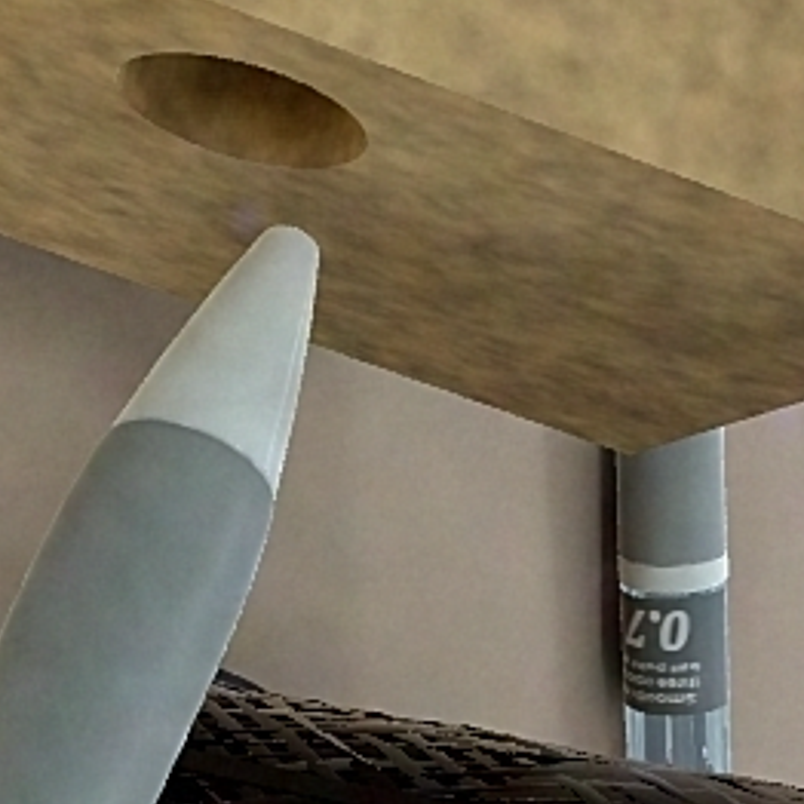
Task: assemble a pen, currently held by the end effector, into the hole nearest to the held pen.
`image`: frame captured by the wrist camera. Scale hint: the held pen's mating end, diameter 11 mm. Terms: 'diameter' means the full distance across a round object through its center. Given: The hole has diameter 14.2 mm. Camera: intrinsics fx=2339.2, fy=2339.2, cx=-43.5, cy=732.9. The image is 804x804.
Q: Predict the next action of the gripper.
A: Tilt the pen's rear end 7.0 degrees to the right and 16.5 degrees away from the viewer, pivoting on its leading end. Move the pen 5 mm to the left and 3 mm toward the viewer. Then slide it straight in.
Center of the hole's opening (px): [240, 112]
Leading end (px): [292, 243]
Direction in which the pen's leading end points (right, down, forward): [0.40, -0.85, 0.34]
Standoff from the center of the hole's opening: 5 mm
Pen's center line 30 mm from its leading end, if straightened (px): [137, 761]
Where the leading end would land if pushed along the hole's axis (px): [318, 156]
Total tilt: 17.8 degrees
